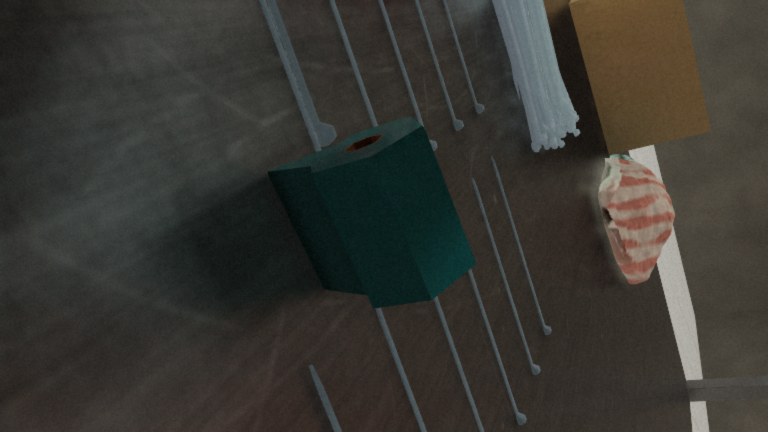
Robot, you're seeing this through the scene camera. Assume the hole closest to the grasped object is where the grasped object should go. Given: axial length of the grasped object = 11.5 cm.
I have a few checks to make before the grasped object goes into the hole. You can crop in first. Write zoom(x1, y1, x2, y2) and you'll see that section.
zoom(260, 0, 470, 210)
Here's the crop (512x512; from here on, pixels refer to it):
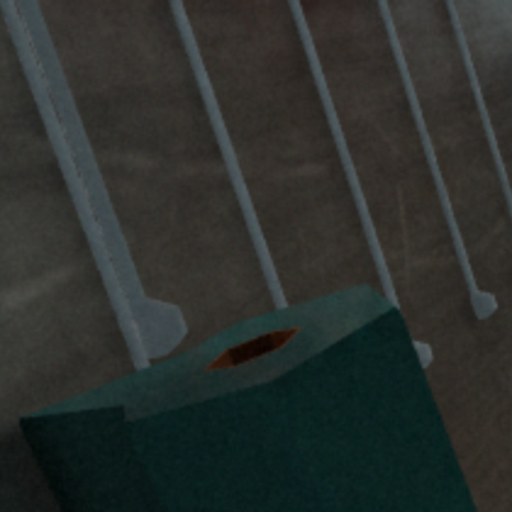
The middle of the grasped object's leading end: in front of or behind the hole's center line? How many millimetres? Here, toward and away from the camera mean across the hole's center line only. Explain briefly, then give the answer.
Leading end at (169, 351), hole at (252, 348)
Gap along the axis ≈ 3.6 mm
Pushed straight in, it lands at (184, 385)
Its miss has a component of 6.5 px toward the viewer
Scale that way ≈ 2.14 px/mm
Offset = 6.5 / 2.14 = 3.0 mm
So: 3.0 mm in front
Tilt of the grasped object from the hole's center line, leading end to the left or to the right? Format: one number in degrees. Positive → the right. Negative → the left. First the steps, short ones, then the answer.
Leading end at (169, 351)
20 mm back along its center line: (94, 148)
If it were straight, that would be at (81, 153)
The difference has a component of 14.4 px to the right
At about 10.94 px/mm, that's 14.4 / 10.94 = 1.3 mm
Its rear end leans asin(1.3 / 20) = 4° that way, so its leading end points to the left
So: -4
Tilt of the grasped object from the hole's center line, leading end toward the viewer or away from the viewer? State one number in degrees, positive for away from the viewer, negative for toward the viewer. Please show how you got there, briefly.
If it were straight, the grasped object would be seen about 79° from end-on
It's seen about 77° from end-on
Its rear end leans 79 - 77 = 2° toward the viewer, so its leading end points away from the viewer
So: 2
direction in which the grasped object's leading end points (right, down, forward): [0.31, 0.88, 0.36]
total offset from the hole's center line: 8.2 mm
